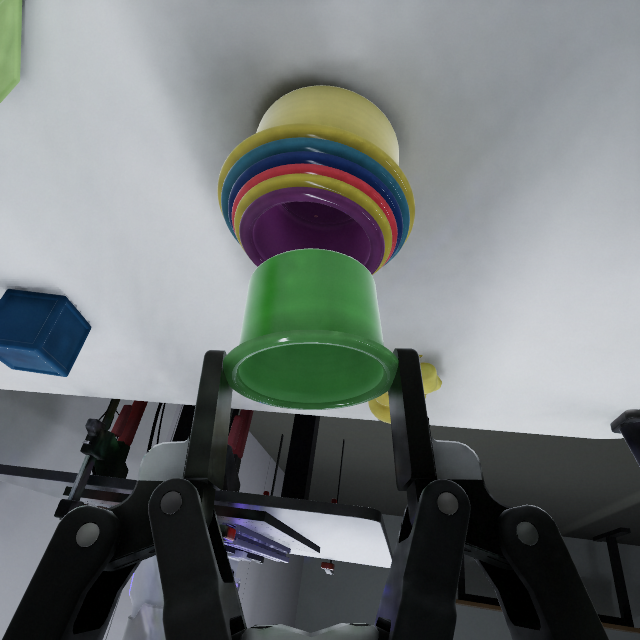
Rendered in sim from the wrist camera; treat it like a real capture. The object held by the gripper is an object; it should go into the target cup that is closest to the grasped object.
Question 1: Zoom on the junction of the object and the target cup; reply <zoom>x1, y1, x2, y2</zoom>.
<zoom>170, 90, 480, 400</zoom>
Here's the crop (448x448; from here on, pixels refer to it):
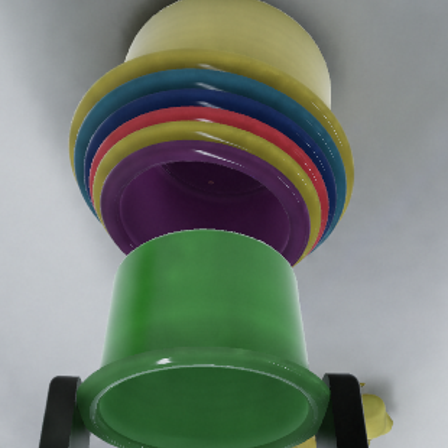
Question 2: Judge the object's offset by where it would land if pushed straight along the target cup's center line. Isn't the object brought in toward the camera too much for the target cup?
Yes
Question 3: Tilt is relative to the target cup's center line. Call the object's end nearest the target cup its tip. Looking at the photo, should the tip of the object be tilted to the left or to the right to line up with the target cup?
To the right.
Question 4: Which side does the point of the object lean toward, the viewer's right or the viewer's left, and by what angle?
The viewer's left, 8°
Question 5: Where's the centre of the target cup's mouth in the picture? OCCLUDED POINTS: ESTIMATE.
[203, 230]
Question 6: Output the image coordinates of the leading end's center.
[205, 282]
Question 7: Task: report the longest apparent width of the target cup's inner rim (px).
177
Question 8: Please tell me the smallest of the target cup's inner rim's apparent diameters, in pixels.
117
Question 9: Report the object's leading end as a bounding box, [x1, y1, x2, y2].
[118, 224, 292, 329]
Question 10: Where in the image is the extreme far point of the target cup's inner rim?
[193, 281]
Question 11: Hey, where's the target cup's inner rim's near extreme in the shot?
[215, 164]
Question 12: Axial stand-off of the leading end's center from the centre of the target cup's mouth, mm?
24 mm
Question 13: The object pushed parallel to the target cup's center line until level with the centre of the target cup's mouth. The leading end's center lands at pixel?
[219, 210]
